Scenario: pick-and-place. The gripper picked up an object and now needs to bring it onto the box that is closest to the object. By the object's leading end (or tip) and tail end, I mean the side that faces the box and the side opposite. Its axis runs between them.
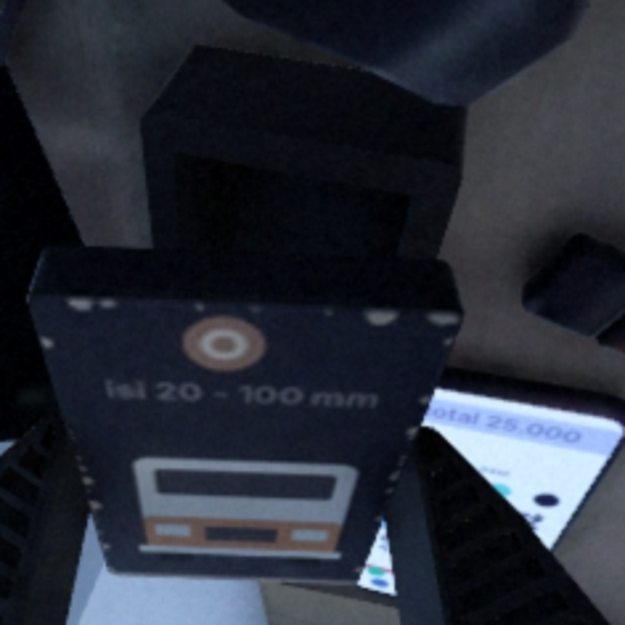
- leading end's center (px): [239, 436]
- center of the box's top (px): [278, 317]
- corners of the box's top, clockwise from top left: [136, 107], [469, 165], [373, 456], [167, 405]
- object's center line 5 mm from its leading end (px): [238, 459]
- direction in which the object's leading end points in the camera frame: [0.03, -0.73, 0.68]
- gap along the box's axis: 35 mm
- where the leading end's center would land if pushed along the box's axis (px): [280, 309]

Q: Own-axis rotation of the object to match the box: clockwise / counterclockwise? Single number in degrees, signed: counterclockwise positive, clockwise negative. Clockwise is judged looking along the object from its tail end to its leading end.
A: 0

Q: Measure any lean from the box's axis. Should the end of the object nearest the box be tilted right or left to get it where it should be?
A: right

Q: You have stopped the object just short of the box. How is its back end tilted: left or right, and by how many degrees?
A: Right, 14°

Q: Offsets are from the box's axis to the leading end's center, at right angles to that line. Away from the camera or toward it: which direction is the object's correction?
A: Away from the camera.

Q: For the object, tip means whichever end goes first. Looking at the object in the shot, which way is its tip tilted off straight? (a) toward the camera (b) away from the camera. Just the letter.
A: b

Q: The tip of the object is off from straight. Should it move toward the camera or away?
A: toward
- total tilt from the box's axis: 14°
